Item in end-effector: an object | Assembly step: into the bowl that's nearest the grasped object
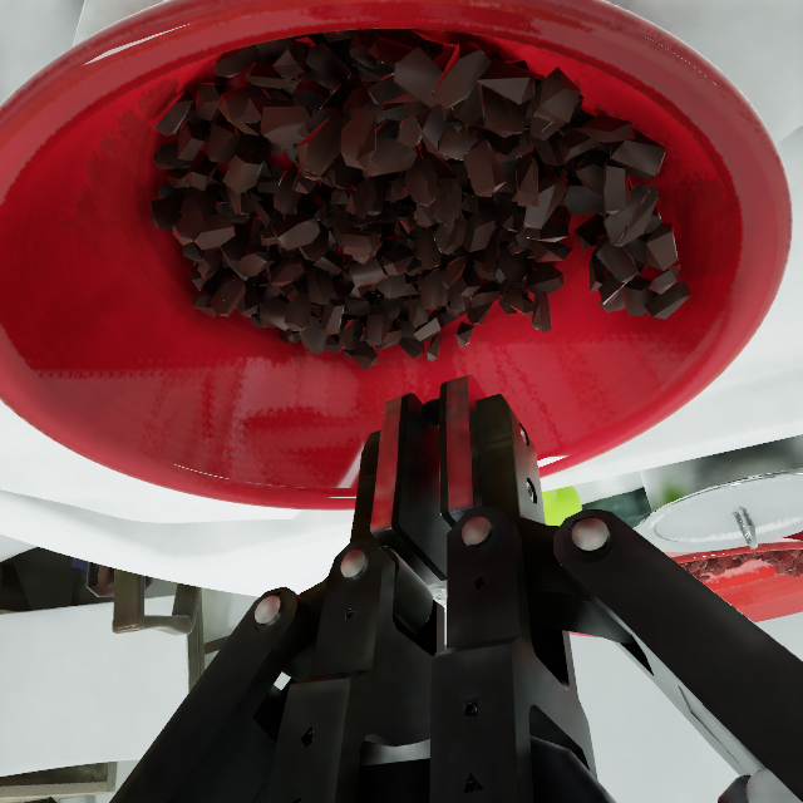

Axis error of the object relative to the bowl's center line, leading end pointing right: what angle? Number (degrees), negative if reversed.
0.1
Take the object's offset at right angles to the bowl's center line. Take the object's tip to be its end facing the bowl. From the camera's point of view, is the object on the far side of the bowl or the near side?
The far side
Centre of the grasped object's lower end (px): (442, 404)
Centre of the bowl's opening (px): (387, 365)
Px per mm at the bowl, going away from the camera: 2.5
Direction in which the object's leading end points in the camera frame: [-0.07, -0.86, 0.51]
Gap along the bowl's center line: 4.8 mm
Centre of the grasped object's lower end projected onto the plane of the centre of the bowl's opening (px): (440, 386)
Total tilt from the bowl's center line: 0.3°
